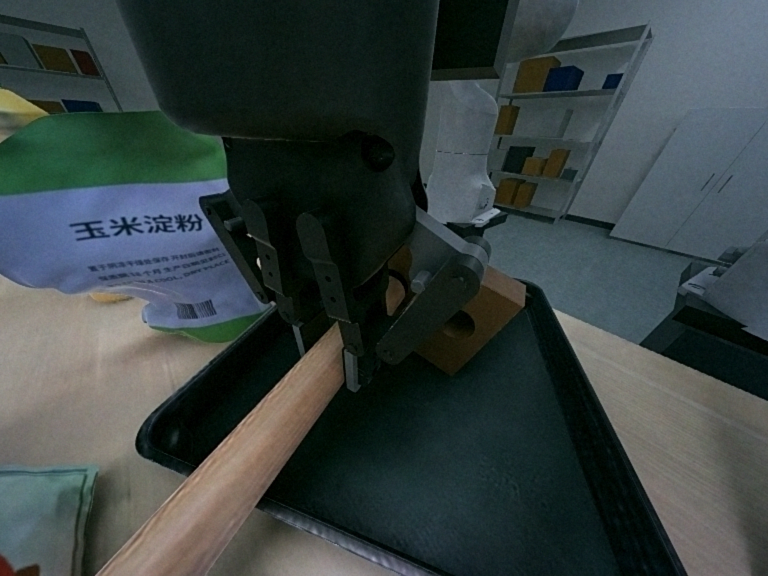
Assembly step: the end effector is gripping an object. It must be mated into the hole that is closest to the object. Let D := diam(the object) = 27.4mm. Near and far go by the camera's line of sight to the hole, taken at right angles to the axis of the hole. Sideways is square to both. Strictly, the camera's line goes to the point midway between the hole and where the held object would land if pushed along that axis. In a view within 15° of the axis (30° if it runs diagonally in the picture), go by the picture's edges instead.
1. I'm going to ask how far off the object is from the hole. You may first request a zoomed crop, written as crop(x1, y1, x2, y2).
crop(320, 240, 450, 370)
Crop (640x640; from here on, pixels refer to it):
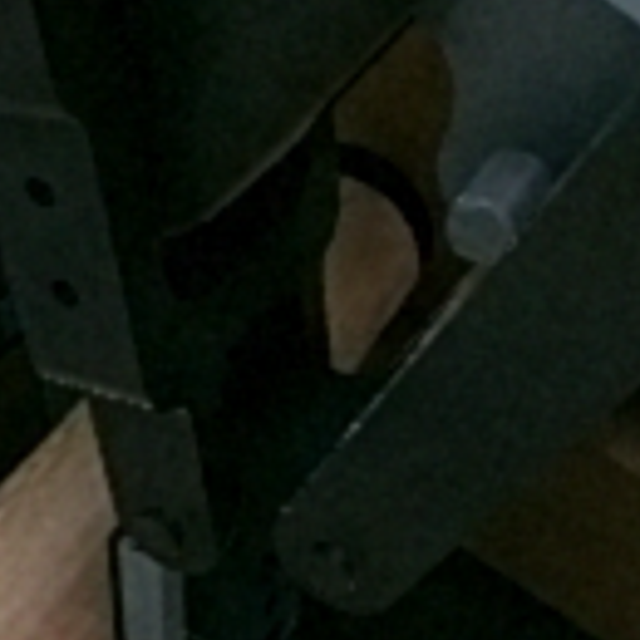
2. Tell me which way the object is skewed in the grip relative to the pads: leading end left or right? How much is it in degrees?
0°
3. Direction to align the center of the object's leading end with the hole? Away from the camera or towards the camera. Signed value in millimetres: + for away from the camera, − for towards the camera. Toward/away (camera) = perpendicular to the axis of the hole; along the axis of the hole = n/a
-3
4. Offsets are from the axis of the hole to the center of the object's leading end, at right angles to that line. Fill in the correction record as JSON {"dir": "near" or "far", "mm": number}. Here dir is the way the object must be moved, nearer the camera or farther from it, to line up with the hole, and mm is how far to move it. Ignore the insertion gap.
{"dir": "near", "mm": 3}
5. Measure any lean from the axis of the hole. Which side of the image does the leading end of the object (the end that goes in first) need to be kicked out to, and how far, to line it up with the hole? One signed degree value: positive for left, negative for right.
-3°
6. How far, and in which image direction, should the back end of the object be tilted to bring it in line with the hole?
3° to the left
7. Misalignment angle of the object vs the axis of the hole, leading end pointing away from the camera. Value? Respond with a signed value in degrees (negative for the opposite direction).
-3
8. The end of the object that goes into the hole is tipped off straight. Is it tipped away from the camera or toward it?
toward
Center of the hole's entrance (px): [354, 220]
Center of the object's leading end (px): [348, 238]
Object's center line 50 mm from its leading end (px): [185, 435]
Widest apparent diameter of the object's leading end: 161 px
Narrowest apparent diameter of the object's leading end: 112 px
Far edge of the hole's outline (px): [311, 265]
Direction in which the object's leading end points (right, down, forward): [0.48, -0.55, 0.69]
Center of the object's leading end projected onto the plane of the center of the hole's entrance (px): [352, 234]
